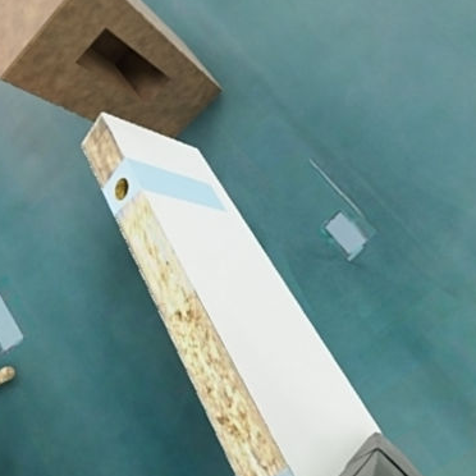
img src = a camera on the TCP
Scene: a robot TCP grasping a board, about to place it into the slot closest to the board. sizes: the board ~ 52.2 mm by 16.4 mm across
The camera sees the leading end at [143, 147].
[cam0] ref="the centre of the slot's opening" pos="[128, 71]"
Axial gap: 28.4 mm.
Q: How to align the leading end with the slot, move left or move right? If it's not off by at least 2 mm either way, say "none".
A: right
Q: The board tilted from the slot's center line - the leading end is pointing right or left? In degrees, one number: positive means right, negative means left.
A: +5
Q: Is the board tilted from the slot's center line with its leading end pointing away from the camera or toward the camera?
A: away
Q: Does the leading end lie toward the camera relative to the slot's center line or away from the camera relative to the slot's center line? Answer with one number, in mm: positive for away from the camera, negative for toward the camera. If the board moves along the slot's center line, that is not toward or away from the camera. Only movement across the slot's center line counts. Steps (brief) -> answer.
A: Leading end at [143, 147], slot at [128, 71]
Gap along the axis ≈ 28.4 mm
Pushed straight in, it lands at [108, 100]
Its miss has a component of 10.2 px away from the camera
Scale that way ≈ 1.47 px/mm
Offset = 10.2 / 1.47 = 6.9 mm
Answer: +6.9
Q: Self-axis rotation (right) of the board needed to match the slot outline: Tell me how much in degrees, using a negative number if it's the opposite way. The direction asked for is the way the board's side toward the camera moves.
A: +12
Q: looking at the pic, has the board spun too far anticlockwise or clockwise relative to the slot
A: anticlockwise
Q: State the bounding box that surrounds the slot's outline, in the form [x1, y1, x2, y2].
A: [74, 27, 171, 105]
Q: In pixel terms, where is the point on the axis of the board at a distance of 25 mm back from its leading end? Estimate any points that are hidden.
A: [166, 187]
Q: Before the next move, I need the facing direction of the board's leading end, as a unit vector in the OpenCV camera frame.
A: [-0.44, -0.75, 0.49]
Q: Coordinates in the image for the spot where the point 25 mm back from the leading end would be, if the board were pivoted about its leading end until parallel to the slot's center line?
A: [176, 191]
